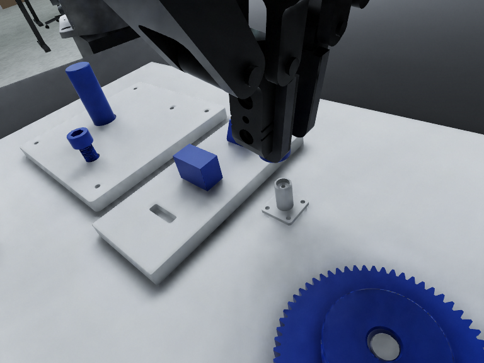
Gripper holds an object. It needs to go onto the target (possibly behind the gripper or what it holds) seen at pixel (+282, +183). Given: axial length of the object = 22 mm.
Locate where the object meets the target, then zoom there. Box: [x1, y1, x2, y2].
[230, 120, 330, 220]
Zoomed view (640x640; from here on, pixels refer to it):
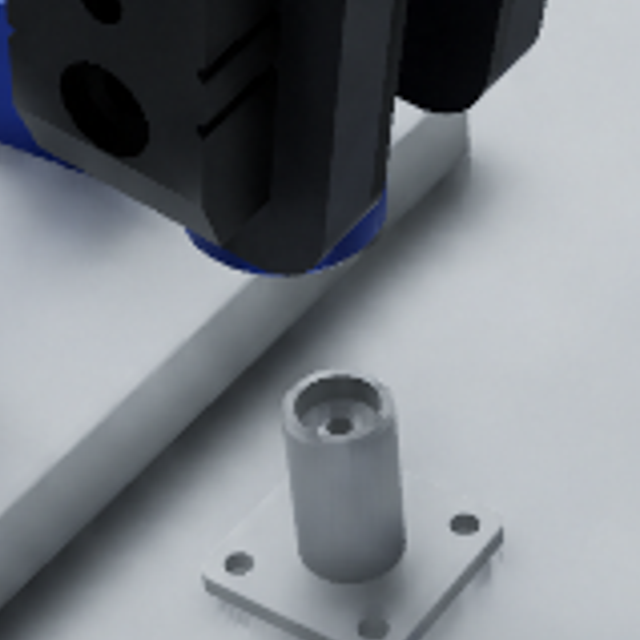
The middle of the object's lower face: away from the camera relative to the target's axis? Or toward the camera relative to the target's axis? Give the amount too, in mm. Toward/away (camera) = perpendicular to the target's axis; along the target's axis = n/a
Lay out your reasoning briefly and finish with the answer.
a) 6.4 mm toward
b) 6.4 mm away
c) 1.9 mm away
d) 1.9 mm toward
Lower end at x=283, y=209, target at x=337, y=404
Gap along the axis ≈ 13.2 mm
Pushed straight on, it lands at x=299, y=349
Its miss has a component of 58.7 px away from the camera
Scale that way ≈ 9.12 px/mm
Offset = 58.7 / 9.12 = 6.4 mm
Answer: b
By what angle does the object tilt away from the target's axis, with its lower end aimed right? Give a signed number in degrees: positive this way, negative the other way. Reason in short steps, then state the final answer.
Lower end at x=283, y=209
10 mm back along its center line: x=278, y=97
If it were straight, that would be at x=269, y=91
The difference has a component of 8.0 px right
At about 15.05 px/mm, that's 8.0 / 15.05 = 0.5 mm
Its tail end leans asin(0.5 / 10) = 3° that way, so its lower end points left
Answer: -3
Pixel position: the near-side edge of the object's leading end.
x=290, y=280
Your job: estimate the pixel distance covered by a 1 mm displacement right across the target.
14.0
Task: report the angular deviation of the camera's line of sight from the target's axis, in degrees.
47°
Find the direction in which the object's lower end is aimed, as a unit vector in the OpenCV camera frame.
[0.11, 0.68, 0.72]
